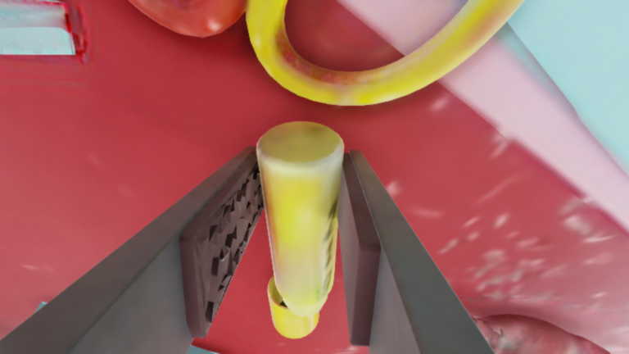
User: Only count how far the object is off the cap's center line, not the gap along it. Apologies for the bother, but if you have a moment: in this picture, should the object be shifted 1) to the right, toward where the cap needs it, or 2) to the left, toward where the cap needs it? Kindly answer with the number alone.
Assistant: 2
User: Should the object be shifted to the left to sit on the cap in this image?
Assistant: Yes
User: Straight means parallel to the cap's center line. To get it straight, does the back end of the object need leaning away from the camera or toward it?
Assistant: Away from the camera
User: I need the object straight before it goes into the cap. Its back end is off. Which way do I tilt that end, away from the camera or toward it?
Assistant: Away from the camera.
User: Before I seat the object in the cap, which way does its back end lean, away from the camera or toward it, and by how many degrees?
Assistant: Toward the camera, by 3 degrees.
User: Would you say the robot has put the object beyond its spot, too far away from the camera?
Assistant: No
